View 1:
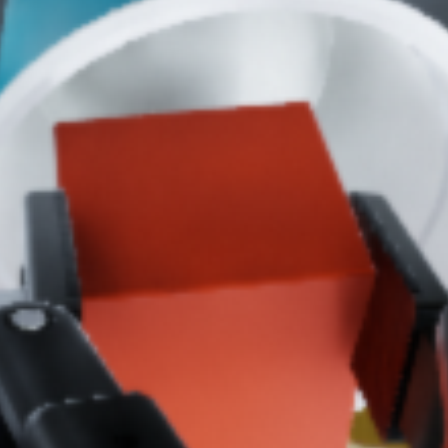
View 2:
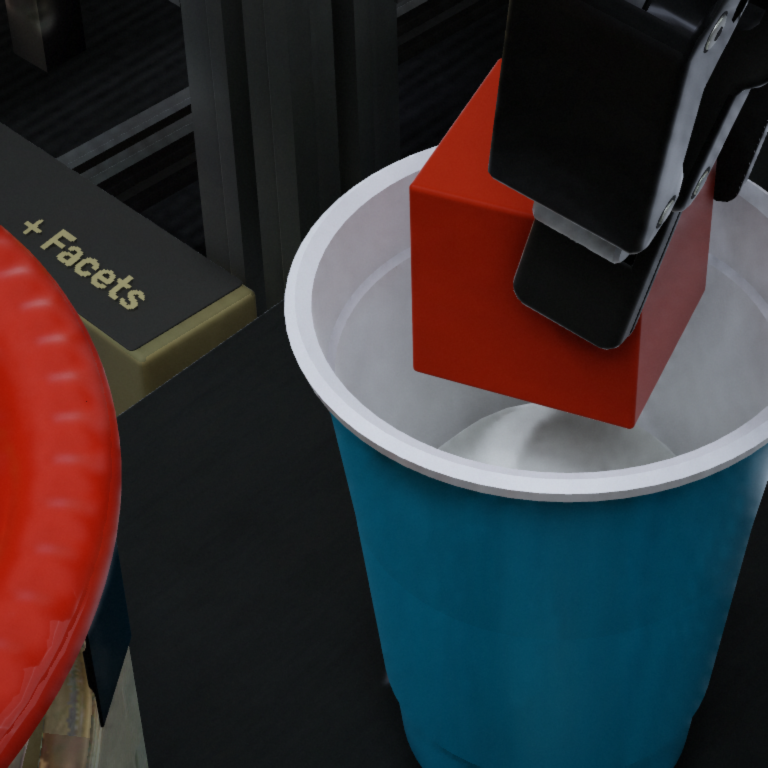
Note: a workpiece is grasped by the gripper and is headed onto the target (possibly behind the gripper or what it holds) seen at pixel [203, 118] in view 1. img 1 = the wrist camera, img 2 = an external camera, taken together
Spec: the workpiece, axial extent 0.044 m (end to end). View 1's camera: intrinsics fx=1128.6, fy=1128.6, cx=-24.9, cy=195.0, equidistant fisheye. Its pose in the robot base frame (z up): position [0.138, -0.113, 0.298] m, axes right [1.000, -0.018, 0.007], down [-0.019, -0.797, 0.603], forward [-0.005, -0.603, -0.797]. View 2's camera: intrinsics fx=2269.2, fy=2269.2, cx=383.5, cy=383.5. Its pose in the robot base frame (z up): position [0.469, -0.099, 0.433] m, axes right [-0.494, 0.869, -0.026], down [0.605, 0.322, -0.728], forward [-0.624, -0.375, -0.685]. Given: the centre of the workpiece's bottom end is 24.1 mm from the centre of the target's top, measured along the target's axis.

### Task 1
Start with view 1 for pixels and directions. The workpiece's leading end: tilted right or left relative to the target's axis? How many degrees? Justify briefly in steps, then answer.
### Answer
Leading end at (183, 210)
30 mm back along its center line: (207, 328)
If it were straight, that would be at (212, 327)
The difference has a component of 4.6 px left
At about 6.29 px/mm, that's 4.6 / 6.29 = 0.7 mm
Its rear end leans asin(0.7 / 30) = 1° that way, so its leading end points right
So: 1° right

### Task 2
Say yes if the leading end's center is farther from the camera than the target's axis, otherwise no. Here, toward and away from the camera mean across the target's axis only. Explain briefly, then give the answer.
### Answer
View 1: leading end at (183, 210), target at (203, 118)
View 2: leading end at (561, 330), target at (558, 450)
Let g be the gap along the axis, d the offset away from view 1's camera, and s the offset to the right in view 1
s ≈ -8.2 mm
In view 1 it looks 14.6 mm out along the axis: 0.57 g + 0.82 d + 0.03 s = 14.6
In view 2 it looks -0.3 mm across the axis (right is positive): -0.99 d - 0.12 s = -0.3
Solving: g = 24.2 mm, d = 1.3 mm
So: Yes

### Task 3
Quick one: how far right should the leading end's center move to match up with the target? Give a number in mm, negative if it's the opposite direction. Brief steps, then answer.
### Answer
Leading end at (183, 210), target at (203, 118)
Gap along the axis ≈ 24.1 mm
Pushed straight on, it lands at (164, 135)
Its miss has a component of 41.7 px left
Scale that way ≈ 5.11 px/mm
Offset = 41.7 / 5.11 = 8.2 mm
So: 8.2
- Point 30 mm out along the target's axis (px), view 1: (232, 213)
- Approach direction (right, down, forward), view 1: [-0.01, -0.60, 0.80]
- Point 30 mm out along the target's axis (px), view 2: (562, 336)
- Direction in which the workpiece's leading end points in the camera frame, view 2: [0.02, 0.74, 0.67]
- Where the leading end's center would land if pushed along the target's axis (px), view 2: (558, 420)
